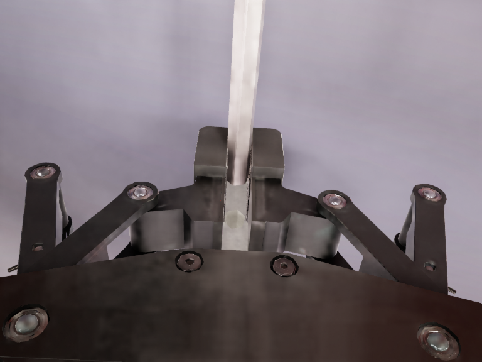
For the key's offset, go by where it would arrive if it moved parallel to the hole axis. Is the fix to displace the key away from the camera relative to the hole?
Yes
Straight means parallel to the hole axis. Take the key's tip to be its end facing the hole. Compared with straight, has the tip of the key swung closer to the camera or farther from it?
closer
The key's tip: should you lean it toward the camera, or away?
away
